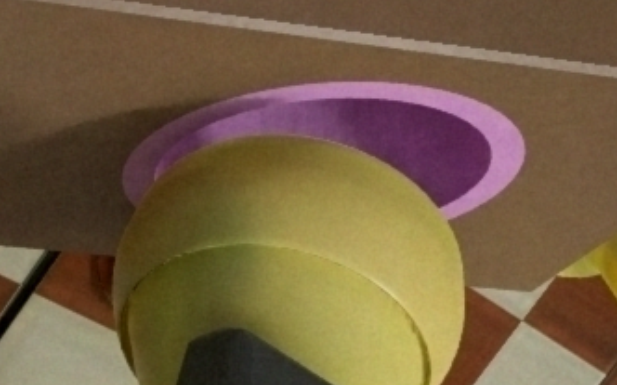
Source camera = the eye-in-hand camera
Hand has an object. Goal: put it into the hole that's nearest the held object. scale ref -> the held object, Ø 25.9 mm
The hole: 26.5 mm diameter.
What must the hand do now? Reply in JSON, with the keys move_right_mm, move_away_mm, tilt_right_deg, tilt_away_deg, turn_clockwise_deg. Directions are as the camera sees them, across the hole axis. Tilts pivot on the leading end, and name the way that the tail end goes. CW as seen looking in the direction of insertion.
{"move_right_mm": 2.3, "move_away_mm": 4.6, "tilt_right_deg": 12, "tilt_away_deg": 24, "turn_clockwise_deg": 0}
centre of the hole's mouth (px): x=322, y=173
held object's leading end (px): x=298, y=252
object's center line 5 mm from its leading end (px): x=286, y=300
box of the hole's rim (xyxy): [155, 97, 491, 236]
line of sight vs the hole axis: 66.4°
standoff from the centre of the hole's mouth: 8 mm
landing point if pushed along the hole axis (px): x=291, y=151
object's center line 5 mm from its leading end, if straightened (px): x=302, y=314
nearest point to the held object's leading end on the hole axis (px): x=329, y=271
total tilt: 26.5°
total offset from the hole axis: 5 mm
